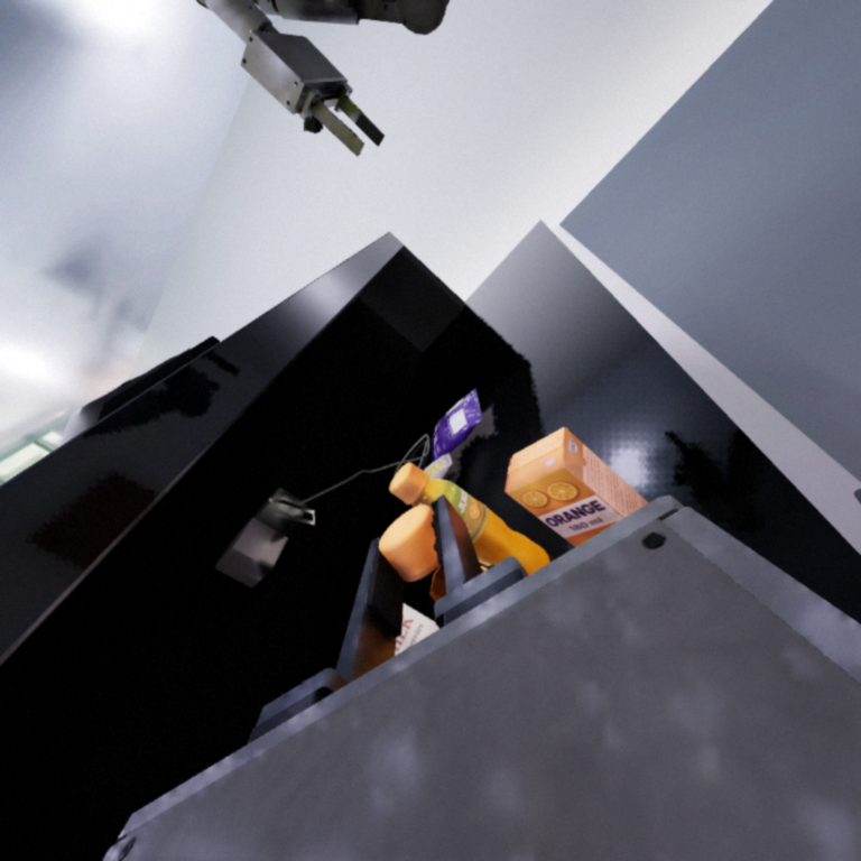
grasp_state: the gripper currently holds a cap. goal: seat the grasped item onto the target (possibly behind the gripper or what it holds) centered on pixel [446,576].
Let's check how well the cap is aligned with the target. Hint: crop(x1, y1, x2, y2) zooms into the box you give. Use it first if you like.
crop(380, 500, 500, 620)
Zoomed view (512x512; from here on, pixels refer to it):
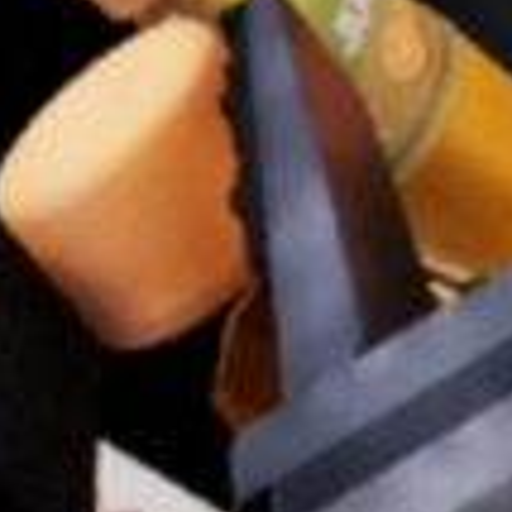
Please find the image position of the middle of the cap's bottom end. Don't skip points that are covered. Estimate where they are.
(203, 236)
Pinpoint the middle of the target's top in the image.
(285, 326)
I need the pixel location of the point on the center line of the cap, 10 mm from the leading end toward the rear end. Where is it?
(148, 170)
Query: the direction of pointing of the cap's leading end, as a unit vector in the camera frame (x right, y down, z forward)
[0.60, 0.78, 0.19]
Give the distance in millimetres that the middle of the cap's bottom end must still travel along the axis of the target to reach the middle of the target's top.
13.3 mm
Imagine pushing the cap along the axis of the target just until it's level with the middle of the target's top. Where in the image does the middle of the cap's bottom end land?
(292, 295)
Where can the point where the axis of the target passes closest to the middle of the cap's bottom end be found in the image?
(194, 267)
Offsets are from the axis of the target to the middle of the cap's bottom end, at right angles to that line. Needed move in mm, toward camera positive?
1.9 mm
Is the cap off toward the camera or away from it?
away
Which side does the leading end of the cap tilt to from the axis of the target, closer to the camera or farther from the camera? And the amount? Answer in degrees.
1° closer
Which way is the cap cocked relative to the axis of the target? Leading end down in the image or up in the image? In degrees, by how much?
15° down
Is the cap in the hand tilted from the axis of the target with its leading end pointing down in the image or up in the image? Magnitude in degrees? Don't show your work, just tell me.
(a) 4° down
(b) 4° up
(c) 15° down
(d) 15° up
c
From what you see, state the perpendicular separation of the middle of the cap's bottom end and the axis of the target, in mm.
3.8
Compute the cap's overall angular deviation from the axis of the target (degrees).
15
